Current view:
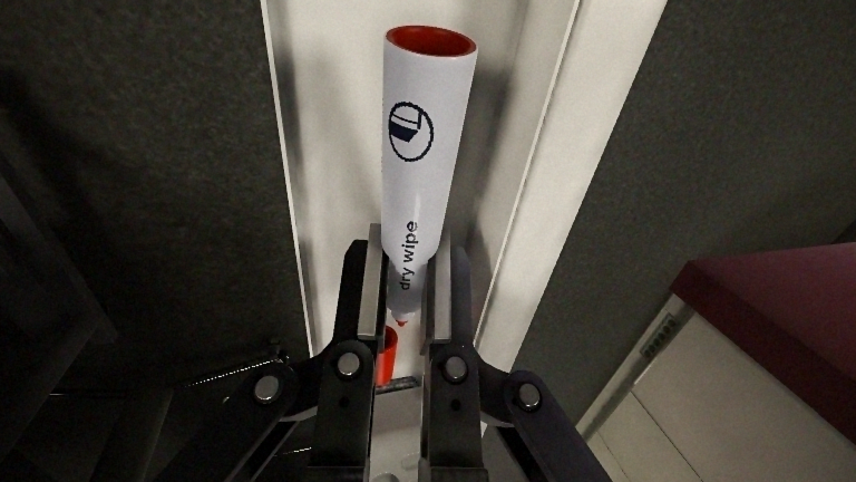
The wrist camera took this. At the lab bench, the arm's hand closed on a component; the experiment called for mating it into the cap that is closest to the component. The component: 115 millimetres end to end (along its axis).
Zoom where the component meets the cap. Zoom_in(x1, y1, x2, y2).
zoom_in(330, 250, 450, 370)
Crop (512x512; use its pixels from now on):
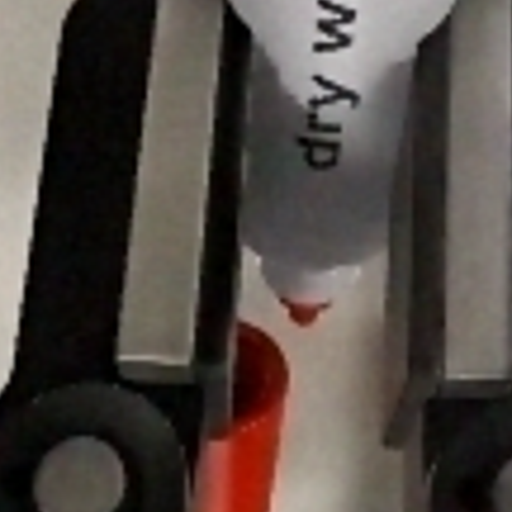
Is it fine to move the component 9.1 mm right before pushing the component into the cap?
Not yet. That move goes the wrong way. Tilt the component's back end 12° farther from the camera, pivoting on its leading end. Move the component 9.1 mm left. Then guide it straight in.
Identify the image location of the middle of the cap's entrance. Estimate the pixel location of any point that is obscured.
(214, 371)
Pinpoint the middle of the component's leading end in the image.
(302, 322)
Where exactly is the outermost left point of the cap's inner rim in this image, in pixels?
(159, 370)
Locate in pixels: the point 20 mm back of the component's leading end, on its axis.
(313, 220)
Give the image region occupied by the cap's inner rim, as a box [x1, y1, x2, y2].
[159, 329, 268, 416]
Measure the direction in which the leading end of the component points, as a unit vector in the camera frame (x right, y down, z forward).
[-0.11, 0.67, 0.73]
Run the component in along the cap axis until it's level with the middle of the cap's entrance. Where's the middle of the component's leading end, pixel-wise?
(299, 366)
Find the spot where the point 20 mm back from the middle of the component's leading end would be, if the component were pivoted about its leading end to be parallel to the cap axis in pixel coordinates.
(313, 185)
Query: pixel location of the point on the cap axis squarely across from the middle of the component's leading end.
(215, 327)
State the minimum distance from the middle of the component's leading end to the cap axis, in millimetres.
9.1
